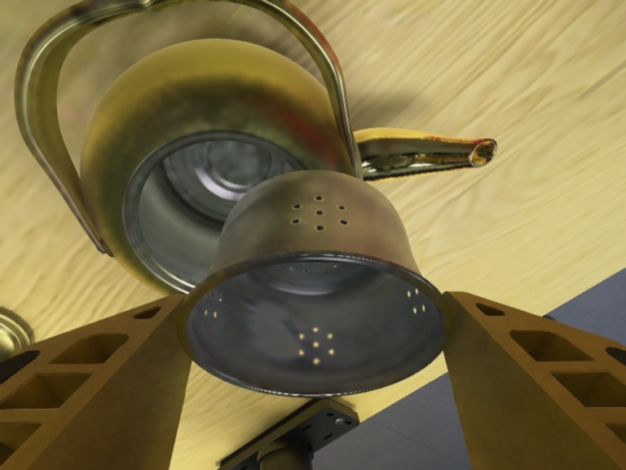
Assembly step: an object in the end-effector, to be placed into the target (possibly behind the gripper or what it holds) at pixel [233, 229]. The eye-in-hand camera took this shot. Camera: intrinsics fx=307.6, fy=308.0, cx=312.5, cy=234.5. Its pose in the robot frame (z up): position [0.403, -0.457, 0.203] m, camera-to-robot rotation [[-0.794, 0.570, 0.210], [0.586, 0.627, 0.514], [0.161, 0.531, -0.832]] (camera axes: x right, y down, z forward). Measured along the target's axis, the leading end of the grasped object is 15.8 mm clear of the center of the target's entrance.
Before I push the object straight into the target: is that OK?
No. Swing the object's rear end 8° to the right and 10° toward the viewer, pivoting on its leading end. Move the object 31 mm to the left. Then push it straight in.

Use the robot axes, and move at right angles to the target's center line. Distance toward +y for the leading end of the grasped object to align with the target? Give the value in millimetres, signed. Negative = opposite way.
-17

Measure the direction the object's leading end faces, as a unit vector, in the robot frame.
[-0.22, -0.06, -0.97]

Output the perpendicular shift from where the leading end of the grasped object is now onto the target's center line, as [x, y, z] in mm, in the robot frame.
[25.8, -17.0, 0.0]

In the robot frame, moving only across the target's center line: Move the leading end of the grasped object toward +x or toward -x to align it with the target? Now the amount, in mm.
+x, 26 mm
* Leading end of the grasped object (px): (313,239)
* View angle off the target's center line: 31°
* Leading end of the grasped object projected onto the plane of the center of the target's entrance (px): (307,219)
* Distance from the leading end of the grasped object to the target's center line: 31 mm
